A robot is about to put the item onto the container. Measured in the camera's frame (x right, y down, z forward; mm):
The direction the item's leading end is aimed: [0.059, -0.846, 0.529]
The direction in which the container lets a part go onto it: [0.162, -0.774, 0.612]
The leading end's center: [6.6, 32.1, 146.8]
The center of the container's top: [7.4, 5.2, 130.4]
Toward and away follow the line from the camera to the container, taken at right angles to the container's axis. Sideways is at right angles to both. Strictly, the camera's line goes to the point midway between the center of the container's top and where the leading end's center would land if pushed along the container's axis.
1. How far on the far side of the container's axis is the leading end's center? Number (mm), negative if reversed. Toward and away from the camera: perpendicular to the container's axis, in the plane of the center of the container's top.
29.5
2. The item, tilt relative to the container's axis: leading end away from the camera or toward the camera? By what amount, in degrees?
toward, 6°
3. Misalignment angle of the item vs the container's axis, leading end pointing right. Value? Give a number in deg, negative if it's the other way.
-6
